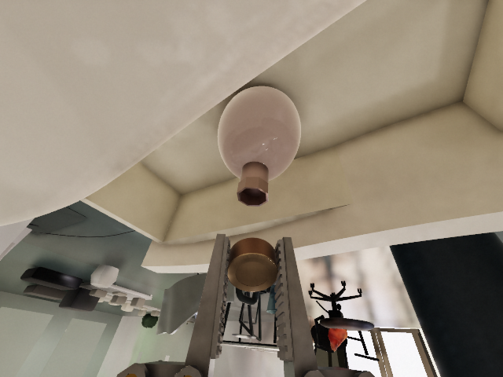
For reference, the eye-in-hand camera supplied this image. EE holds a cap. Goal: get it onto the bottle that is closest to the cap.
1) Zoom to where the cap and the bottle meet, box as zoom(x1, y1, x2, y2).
zoom(180, 160, 340, 320)
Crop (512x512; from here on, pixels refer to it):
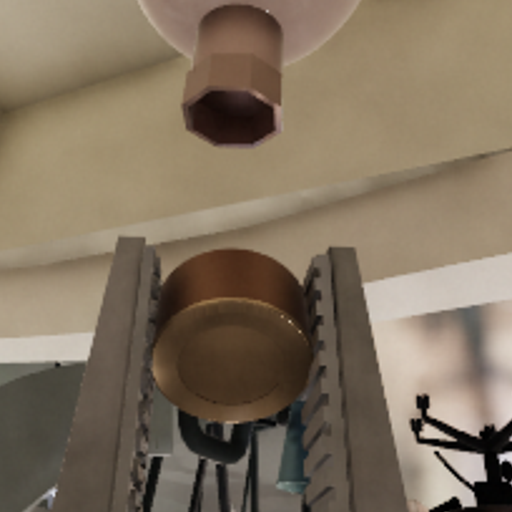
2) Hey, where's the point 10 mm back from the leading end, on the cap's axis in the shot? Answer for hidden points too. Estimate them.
(231, 346)
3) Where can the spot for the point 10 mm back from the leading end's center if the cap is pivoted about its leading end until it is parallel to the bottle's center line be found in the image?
(227, 360)
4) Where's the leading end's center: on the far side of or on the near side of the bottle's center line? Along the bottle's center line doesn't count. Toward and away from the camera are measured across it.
far side
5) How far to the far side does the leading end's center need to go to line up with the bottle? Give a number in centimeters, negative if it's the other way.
-0.84
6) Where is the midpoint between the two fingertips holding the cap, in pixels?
(233, 283)
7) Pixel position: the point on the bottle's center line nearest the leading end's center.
(215, 288)
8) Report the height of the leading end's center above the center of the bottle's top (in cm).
3.98
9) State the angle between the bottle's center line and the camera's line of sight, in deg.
52.2
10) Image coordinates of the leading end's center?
(231, 307)
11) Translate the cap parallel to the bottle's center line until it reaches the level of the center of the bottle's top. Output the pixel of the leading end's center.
(244, 142)
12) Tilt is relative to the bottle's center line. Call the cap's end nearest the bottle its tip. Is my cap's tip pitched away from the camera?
Yes.
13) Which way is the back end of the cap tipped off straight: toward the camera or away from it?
The back end is tipped toward the camera.
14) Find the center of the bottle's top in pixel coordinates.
(231, 119)
